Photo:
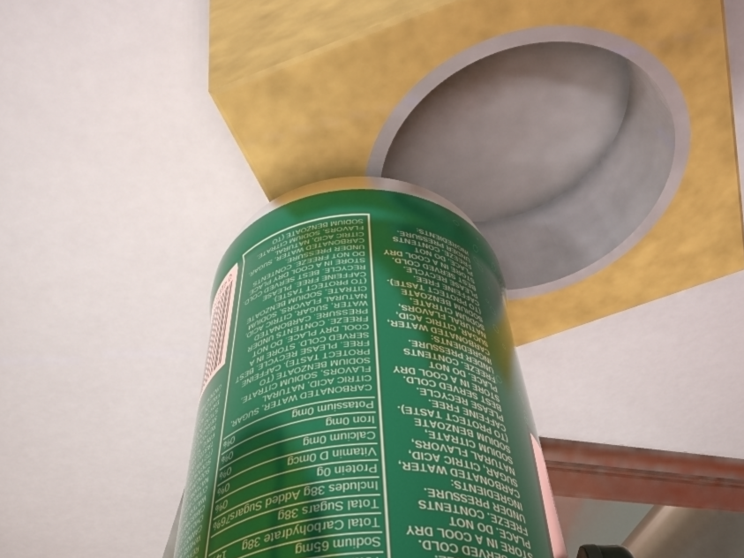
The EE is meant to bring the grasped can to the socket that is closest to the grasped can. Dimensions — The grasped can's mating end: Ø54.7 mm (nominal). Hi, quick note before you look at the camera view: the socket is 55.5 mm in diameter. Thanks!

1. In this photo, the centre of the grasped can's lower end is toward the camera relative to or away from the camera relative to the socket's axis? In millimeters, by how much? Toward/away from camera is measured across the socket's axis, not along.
8.5 mm away
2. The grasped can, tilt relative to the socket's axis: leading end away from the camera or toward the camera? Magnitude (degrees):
0 degrees
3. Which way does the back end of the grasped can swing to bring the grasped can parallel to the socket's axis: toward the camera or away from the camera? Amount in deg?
0 degrees
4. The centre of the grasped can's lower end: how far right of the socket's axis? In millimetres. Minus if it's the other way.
-36.3
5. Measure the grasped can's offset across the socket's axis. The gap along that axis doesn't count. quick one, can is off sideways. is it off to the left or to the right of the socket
to the left
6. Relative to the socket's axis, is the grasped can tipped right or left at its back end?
Left
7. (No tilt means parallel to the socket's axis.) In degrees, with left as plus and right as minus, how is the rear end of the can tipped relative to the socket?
+6°
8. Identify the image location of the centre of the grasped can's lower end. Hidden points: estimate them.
[357, 280]
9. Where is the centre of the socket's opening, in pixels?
[528, 179]
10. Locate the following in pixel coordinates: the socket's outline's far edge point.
[551, 281]
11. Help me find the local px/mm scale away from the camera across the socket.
4.2
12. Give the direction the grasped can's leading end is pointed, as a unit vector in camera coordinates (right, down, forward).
[-0.03, -0.65, 0.76]
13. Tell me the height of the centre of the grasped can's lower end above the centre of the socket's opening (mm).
3.2
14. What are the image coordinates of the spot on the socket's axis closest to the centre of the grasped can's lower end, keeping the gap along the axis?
[532, 189]
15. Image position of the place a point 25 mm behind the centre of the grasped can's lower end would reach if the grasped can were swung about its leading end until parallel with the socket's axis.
[376, 378]
